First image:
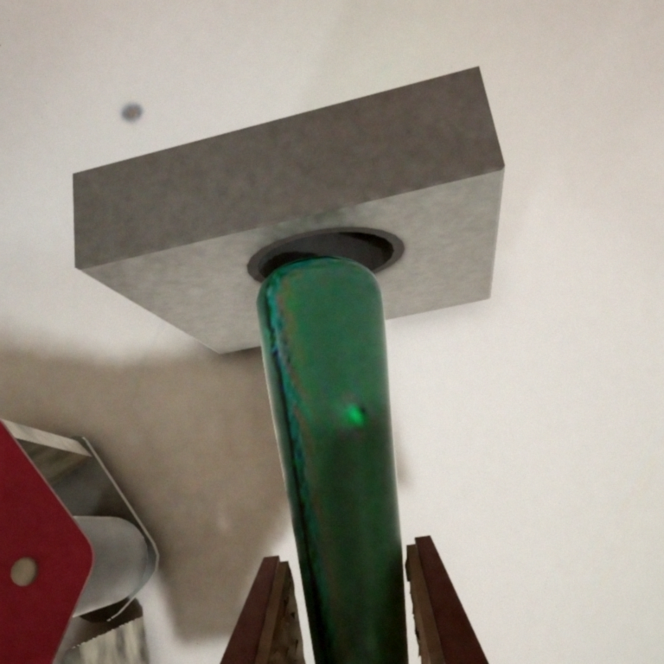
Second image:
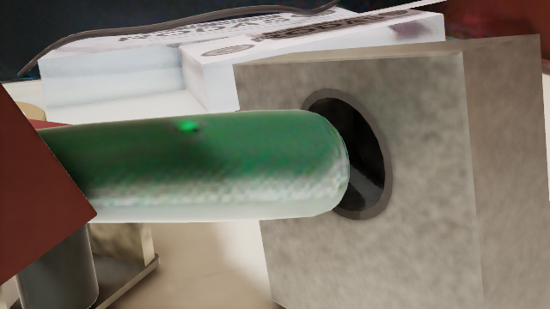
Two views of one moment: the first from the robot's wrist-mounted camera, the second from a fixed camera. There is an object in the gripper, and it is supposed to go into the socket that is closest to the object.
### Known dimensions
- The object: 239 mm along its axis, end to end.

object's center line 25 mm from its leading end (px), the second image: (239, 167)
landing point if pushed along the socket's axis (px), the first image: (314, 265)
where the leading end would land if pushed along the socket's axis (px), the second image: (333, 158)
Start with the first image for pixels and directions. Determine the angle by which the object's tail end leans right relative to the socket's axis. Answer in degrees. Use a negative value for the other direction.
-1.1
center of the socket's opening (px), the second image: (340, 155)
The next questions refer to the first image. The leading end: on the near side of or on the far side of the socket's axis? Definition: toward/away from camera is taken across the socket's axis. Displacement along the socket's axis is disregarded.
far side
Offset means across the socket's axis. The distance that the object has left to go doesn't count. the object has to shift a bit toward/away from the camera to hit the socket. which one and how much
toward, 1.8 mm
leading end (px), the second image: (319, 162)
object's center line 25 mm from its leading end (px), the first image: (327, 368)
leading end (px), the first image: (317, 282)
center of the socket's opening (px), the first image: (326, 260)
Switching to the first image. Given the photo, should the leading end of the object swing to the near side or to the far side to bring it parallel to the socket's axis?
near side
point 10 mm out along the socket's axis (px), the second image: (310, 164)
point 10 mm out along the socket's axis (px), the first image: (331, 296)
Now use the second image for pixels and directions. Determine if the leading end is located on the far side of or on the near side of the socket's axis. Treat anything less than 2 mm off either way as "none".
far side
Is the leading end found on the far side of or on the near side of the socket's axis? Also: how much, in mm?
3.6 mm to the far side
